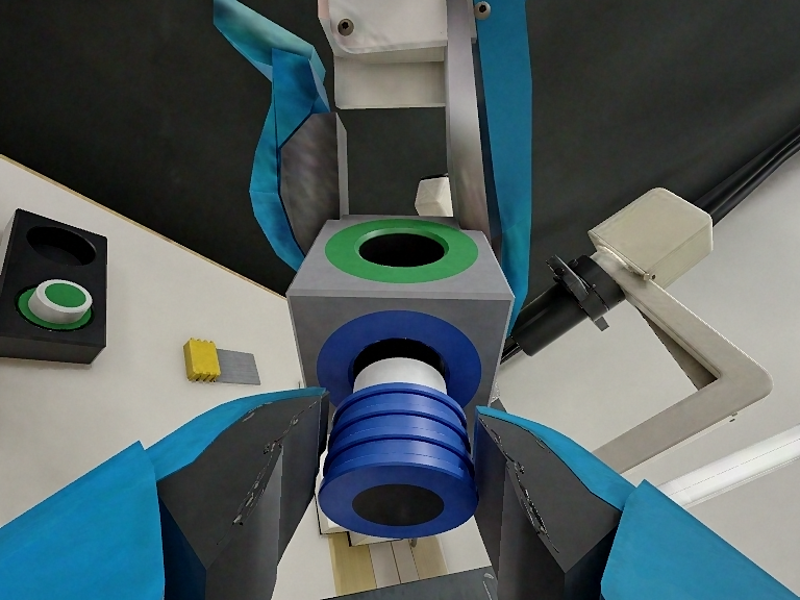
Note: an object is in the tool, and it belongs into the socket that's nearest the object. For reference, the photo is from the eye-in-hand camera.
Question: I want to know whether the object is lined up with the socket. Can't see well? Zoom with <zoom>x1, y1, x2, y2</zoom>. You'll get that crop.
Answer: <zoom>260, 300, 540, 580</zoom>
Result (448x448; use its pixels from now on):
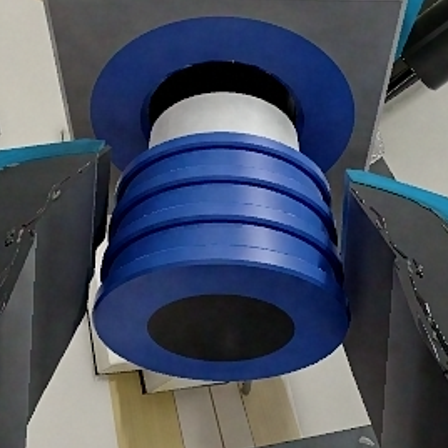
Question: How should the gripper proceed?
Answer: Tilt the object's back end 3° toward the camera, pivoting on its leading end. Shift the object 0.5 mm left and 2.6 mm toward the camera. Then slide it straight in.
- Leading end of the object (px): [223, 140]
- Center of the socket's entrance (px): [221, 123]
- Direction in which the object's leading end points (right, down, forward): [0.01, -0.59, 0.81]
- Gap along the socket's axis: 2.7 mm
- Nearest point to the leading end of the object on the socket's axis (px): [221, 132]
